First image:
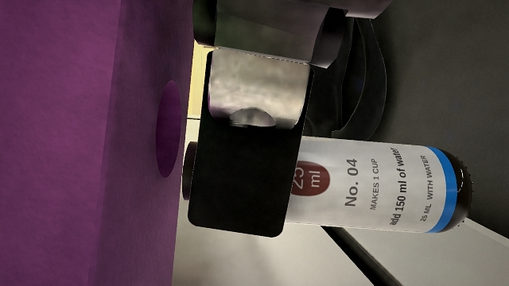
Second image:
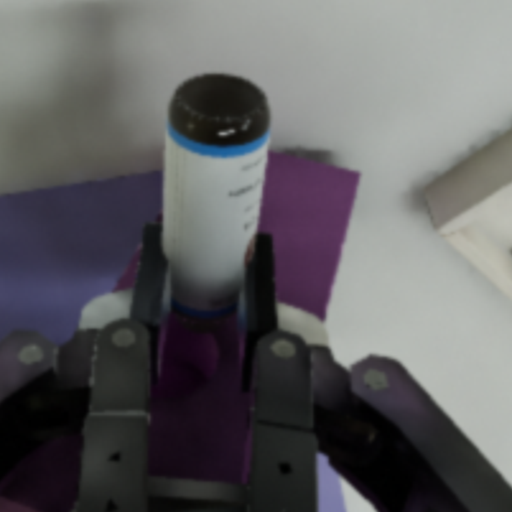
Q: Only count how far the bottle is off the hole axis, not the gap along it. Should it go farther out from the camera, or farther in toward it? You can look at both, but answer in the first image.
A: Farther out from the camera, 6.6 mm.
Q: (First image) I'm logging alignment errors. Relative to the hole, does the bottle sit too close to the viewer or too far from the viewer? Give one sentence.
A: It sits too close to the viewer.
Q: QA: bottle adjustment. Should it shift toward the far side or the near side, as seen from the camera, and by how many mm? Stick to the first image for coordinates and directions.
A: Far side, 6.6 mm
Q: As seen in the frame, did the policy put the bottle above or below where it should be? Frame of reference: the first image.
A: Below
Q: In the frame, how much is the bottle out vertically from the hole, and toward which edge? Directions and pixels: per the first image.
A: 11.2 mm, toward the bottom edge
